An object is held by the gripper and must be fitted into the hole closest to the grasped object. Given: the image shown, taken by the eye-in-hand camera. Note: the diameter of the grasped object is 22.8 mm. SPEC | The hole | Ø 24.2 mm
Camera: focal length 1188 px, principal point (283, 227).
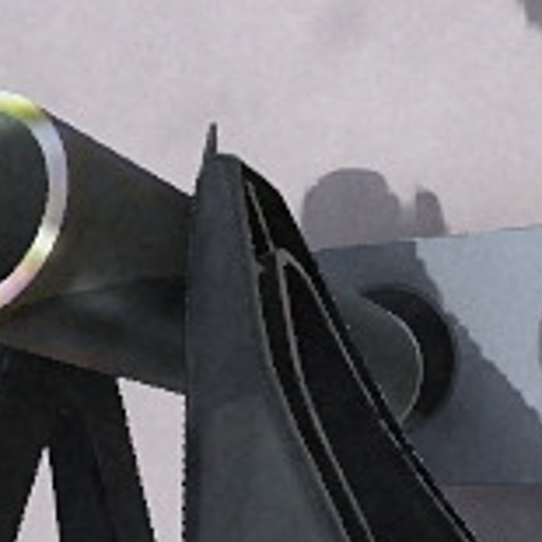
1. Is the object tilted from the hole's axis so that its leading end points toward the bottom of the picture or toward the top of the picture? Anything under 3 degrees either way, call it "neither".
Down

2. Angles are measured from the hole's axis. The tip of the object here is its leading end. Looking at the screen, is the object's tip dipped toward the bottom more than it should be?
Yes

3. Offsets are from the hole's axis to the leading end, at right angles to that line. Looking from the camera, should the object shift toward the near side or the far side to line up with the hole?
Near side

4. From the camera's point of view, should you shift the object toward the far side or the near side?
The near side

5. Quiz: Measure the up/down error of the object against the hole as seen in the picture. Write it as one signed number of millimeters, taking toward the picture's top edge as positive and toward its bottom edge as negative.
-2.5 mm

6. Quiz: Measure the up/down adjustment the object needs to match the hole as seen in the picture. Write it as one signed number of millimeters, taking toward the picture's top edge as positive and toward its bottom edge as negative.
+2.5 mm

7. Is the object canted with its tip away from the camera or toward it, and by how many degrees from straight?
Tip away from the camera, 2°

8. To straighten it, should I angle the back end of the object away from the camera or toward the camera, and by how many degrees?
Away from the camera, 2 degrees
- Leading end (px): (356, 372)
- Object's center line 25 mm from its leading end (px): (294, 345)
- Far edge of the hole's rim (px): (322, 355)
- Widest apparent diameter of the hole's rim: 143 px
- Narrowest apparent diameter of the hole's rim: 131 px
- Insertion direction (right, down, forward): [0.47, 0.12, 0.87]
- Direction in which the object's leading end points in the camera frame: [0.42, 0.26, 0.87]
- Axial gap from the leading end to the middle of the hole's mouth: 6.5 mm
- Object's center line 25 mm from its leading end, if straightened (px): (285, 370)
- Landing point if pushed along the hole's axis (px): (372, 373)
